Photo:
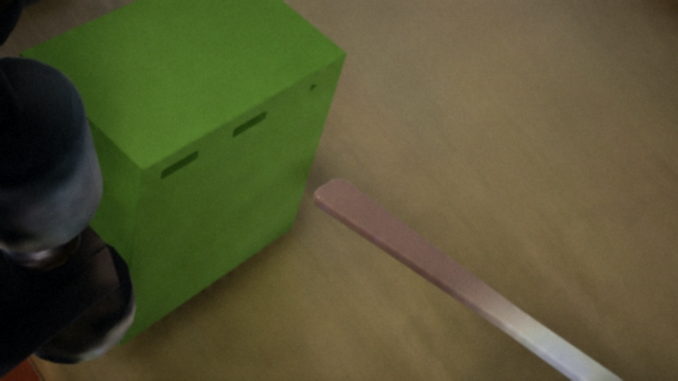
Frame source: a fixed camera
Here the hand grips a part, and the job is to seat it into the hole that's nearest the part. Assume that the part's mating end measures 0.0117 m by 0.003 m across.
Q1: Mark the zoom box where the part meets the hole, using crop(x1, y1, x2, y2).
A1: crop(160, 30, 470, 340)
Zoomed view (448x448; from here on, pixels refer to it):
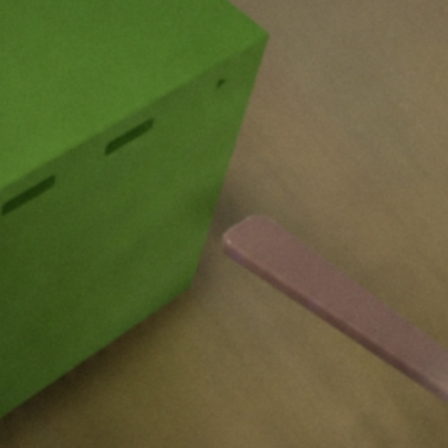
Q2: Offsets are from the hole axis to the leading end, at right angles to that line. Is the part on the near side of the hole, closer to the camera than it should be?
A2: Yes
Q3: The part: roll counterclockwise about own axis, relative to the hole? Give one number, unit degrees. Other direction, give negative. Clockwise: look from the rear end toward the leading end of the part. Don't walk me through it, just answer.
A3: -5
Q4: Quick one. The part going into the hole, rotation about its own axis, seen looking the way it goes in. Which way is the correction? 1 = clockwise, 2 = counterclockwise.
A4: 2
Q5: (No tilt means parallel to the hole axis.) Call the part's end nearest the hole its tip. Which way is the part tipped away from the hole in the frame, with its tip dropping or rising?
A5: dropping
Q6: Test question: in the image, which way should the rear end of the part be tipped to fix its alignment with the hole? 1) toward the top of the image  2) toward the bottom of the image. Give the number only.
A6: 2
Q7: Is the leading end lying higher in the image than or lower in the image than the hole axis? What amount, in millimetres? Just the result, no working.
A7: higher, 0.4 mm
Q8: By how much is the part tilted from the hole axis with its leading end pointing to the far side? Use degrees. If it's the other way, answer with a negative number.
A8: +4
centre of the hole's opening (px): [129, 136]
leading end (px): [236, 228]
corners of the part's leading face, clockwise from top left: [218, 234], [257, 209], [254, 222], [215, 247]
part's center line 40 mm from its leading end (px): [416, 355]
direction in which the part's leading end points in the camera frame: [-0.75, -0.53, 0.39]
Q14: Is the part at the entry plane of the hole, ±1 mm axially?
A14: no
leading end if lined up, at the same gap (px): [239, 234]
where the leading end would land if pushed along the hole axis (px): [125, 129]
